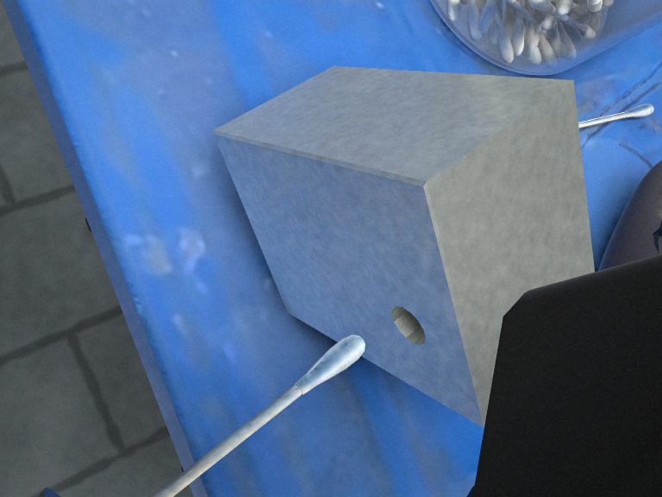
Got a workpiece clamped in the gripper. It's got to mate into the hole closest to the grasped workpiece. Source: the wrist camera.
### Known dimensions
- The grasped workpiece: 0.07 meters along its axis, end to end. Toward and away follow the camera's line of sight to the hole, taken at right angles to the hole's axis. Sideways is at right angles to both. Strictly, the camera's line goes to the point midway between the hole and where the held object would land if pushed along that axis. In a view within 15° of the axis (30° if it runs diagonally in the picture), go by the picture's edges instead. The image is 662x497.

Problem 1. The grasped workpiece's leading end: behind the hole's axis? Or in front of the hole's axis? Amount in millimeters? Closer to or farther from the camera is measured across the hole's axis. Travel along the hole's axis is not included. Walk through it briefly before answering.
Leading end at (361, 339), hole at (408, 325)
Gap along the axis ≈ 11.4 mm
Pushed straight in, it lands at (406, 304)
Its miss has a component of 11.7 px toward the viewer
Scale that way ≈ 2.38 px/mm
Offset = 11.7 / 2.38 = 4.9 mm
Final answer: in front, 4.9 mm
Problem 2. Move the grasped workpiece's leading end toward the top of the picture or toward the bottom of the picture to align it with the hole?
down
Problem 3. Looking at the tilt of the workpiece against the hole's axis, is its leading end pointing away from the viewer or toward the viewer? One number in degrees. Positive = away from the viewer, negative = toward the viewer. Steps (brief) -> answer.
Leading end at (361, 339)
30 mm back along its center line: (225, 447)
If it were straight, that would be at (224, 448)
The difference has a component of 1.5 px toward the viewer
At about 0.89 px/mm, that's 1.5 / 0.89 = 1.7 mm
Its back end leans asin(1.7 / 30) = 3° that way, so its leading end points away from the viewer
Final answer: 3
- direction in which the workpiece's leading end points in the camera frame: [0.73, -0.49, 0.47]
